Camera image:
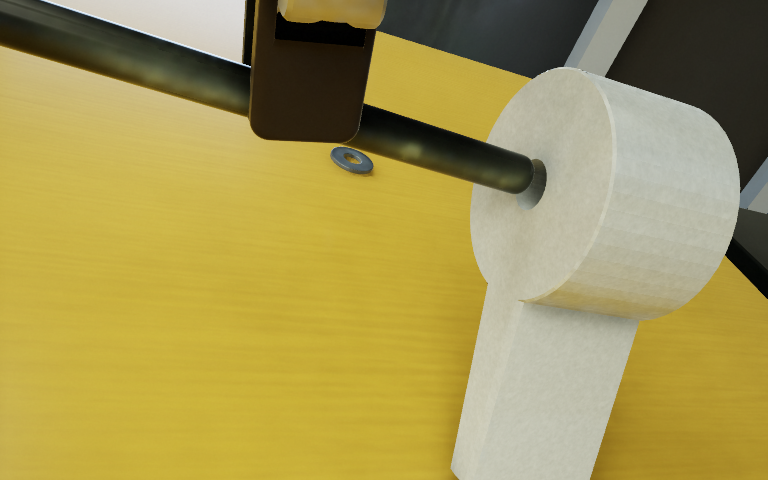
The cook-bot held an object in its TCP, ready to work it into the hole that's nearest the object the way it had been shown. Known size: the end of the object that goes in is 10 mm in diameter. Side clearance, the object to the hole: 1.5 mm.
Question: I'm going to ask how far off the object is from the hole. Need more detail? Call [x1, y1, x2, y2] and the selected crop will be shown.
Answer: [370, 70, 590, 290]
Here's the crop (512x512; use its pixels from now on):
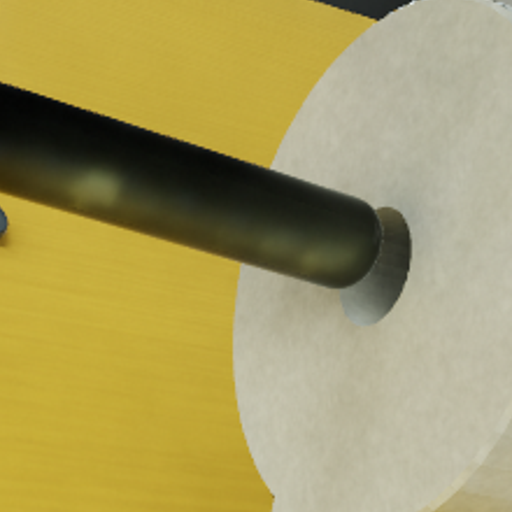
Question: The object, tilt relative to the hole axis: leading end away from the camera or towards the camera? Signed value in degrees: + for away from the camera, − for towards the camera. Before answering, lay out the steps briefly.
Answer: If it were straight, the object would be seen about 57° from end-on
It's seen about 55° from end-on
Its back end leans 57 - 55 = 2° towards the camera, so its leading end points away from the camera
Answer: 2
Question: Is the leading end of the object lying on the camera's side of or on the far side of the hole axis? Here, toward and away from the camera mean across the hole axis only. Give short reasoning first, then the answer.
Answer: Leading end at (363, 249), hole at (373, 266)
Gap along the axis ≈ 2.2 mm
Pushed straight in, it lands at (381, 253)
Its miss has a component of 3.7 px towards the camera
Scale that way ≈ 5.22 px/mm
Offset = 3.7 / 5.22 = 0.7 mm
Answer: camera's side
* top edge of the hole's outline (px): (389, 206)
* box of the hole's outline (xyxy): [338, 207, 411, 326]
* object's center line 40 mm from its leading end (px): (32, 148)
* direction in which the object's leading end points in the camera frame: [0.88, 0.20, 0.43]
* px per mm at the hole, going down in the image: 9.4
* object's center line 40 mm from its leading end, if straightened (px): (19, 167)
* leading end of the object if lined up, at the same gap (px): (356, 262)
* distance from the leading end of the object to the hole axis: 1.6 mm
